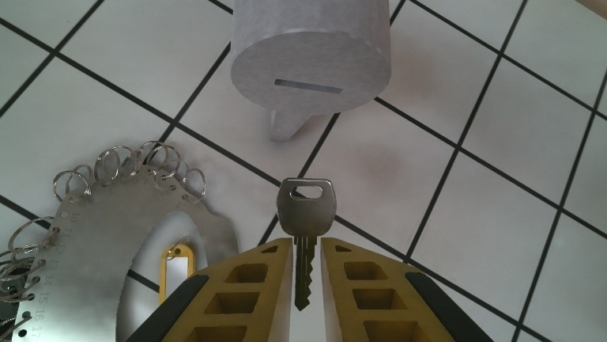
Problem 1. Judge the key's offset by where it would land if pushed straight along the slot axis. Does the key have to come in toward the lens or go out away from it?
in
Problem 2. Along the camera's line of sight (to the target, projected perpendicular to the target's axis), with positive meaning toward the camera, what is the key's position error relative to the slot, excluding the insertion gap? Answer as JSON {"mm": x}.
{"mm": -9}
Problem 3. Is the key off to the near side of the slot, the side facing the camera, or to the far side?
far
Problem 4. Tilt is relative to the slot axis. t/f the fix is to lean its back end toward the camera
true
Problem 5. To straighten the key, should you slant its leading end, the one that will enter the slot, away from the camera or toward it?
away
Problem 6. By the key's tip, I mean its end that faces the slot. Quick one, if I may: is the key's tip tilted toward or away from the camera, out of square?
Toward
